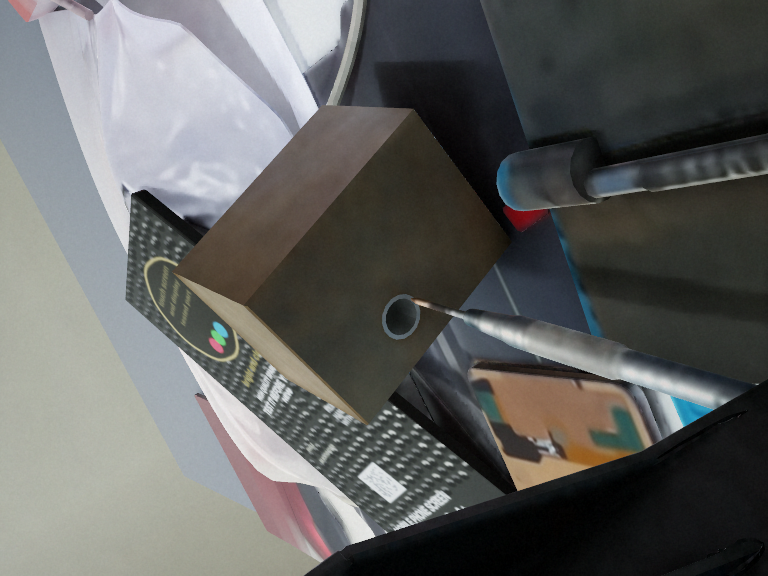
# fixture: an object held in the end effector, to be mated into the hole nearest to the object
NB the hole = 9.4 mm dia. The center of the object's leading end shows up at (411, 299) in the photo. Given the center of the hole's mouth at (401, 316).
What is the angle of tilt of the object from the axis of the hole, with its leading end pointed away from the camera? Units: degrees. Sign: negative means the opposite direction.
3

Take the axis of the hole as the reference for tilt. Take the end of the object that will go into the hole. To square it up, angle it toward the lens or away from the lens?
Toward the lens

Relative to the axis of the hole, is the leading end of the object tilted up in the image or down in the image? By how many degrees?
1 degree down

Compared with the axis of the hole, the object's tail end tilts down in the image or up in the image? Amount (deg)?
1 degree up

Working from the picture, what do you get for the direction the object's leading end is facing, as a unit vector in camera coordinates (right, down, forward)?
[-0.52, -0.15, 0.84]

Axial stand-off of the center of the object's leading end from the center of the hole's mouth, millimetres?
2.0 mm

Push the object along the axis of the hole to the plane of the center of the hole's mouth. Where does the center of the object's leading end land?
(406, 297)

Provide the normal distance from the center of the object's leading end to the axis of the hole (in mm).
5.1
